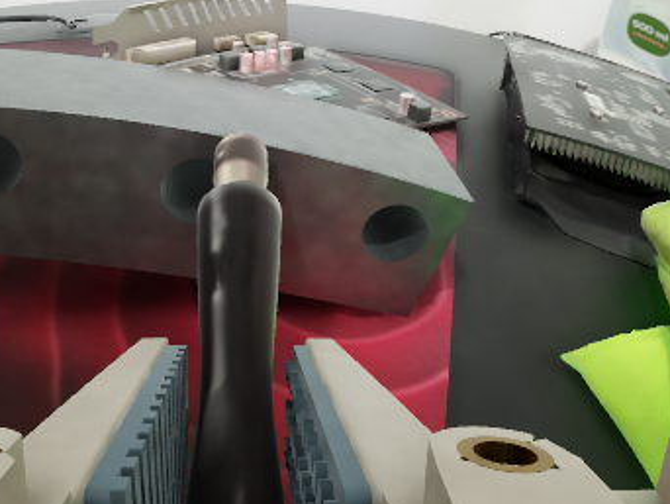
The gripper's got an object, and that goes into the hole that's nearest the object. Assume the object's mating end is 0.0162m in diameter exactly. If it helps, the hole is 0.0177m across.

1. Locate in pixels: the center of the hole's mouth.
[198, 191]
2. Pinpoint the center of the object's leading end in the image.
[241, 149]
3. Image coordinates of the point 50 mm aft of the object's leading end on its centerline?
[234, 314]
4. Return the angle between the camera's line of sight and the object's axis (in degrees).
33 deg
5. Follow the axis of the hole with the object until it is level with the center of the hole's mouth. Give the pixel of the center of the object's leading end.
[240, 144]
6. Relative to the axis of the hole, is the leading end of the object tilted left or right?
right
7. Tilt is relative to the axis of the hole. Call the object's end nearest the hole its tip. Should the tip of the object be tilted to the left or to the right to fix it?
The tip should be tilted to the left.
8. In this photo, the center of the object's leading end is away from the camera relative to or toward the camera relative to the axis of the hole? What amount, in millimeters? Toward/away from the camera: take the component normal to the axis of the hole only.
toward, 11.7 mm
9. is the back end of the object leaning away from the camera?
yes
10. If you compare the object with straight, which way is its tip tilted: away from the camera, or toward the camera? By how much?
Toward the camera, 8 degrees
